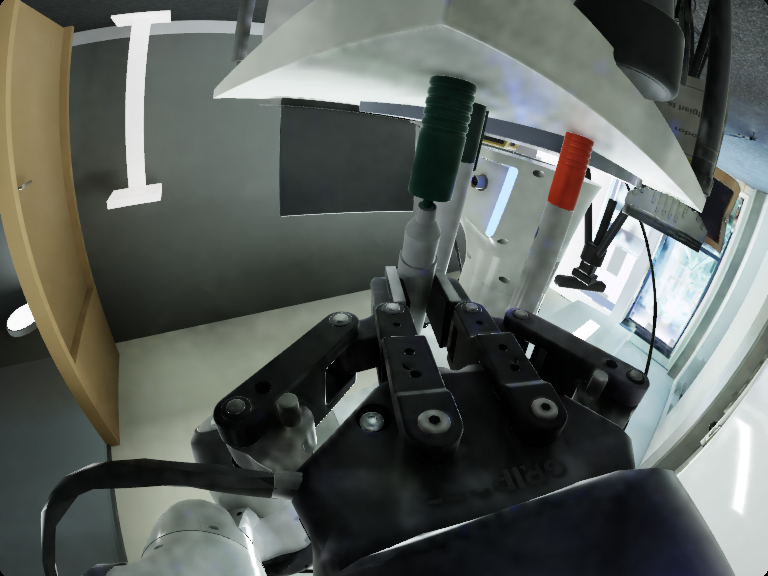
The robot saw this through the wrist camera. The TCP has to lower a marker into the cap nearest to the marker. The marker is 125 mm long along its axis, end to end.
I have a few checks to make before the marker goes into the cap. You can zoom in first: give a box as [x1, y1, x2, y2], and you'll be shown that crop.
[390, 170, 490, 270]
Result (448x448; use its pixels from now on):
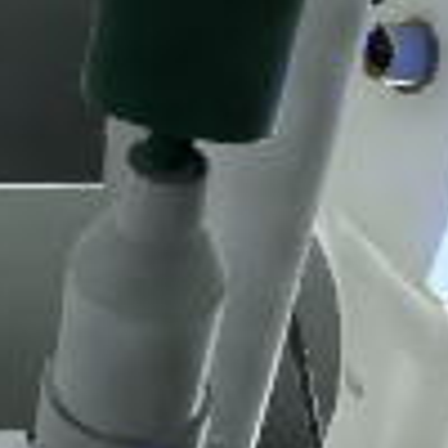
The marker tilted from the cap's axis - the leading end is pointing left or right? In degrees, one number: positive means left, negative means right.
2
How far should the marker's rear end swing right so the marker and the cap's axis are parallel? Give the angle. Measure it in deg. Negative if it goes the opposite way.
-2
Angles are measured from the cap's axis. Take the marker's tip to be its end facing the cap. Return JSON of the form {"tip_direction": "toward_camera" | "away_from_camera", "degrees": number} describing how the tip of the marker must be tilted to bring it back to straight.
{"tip_direction": "away_from_camera", "degrees": 20}
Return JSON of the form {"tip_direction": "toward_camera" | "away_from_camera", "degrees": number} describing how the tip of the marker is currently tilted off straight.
{"tip_direction": "toward_camera", "degrees": 20}
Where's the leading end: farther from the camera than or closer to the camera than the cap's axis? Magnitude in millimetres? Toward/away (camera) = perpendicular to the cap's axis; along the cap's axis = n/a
Farther, 0.2 mm
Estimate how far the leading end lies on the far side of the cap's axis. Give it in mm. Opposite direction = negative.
0.2
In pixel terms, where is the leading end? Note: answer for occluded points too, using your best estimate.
(174, 119)
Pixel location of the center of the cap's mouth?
(176, 112)
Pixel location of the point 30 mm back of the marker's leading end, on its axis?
(131, 384)
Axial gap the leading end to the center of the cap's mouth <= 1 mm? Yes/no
Yes
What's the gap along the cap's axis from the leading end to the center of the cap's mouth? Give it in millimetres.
0.6 mm
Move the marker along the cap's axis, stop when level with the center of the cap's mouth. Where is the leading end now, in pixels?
(175, 112)
